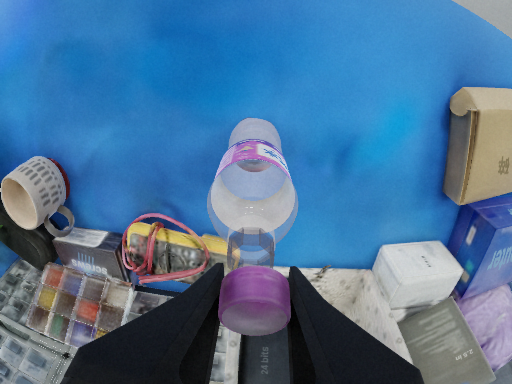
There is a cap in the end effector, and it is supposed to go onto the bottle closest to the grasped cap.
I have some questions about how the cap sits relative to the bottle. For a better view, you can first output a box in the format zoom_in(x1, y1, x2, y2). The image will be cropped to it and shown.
zoom_in(170, 220, 300, 350)
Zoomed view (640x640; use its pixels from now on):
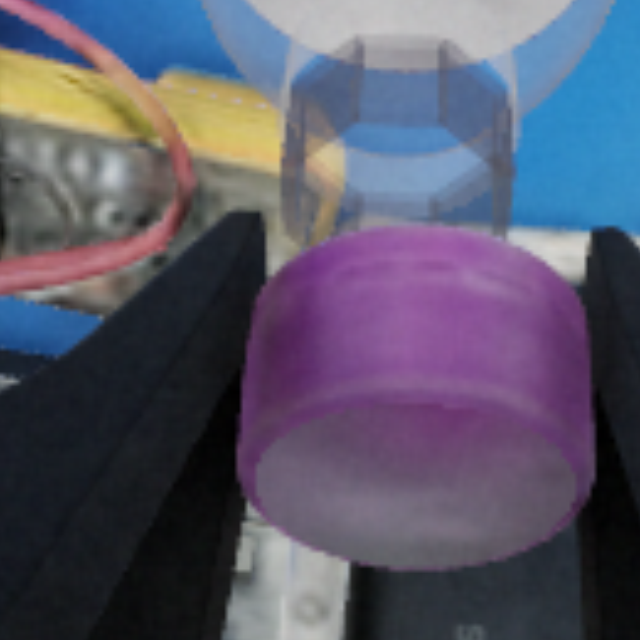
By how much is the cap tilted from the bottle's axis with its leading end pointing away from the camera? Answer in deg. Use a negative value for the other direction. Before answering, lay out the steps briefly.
If it were straight, the cap would be seen about 48° from end-on
It's seen about 51° from end-on
Its back end leans 51 - 48 = 3° farther from the camera, so its leading end points closer to the camera
So: -3
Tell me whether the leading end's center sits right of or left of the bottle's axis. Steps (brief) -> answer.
Leading end at (418, 336), bottle at (396, 204)
Gap along the axis ≈ 17.5 mm
Pushed straight on, it lands at (420, 207)
Its miss has a component of 23.7 px right
Scale that way ≈ 10.0 px/mm
Offset = 23.7 / 10.0 = 2.4 mm
So: Right
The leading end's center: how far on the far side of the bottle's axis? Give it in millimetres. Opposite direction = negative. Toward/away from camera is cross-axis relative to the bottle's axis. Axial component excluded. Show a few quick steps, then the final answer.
Leading end at (418, 336), bottle at (396, 204)
Gap along the axis ≈ 17.5 mm
Pushed straight on, it lands at (420, 207)
Its miss has a component of 2.3 px farther from the camera
Scale that way ≈ 7.31 px/mm
Offset = 2.3 / 7.31 = 0.3 mm
So: 0.3
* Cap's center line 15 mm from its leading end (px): (415, 474)
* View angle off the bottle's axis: 42 degrees
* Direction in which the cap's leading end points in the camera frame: [0.02, -0.50, 0.87]
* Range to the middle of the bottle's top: 12.9 cm
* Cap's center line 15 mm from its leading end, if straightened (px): (417, 469)
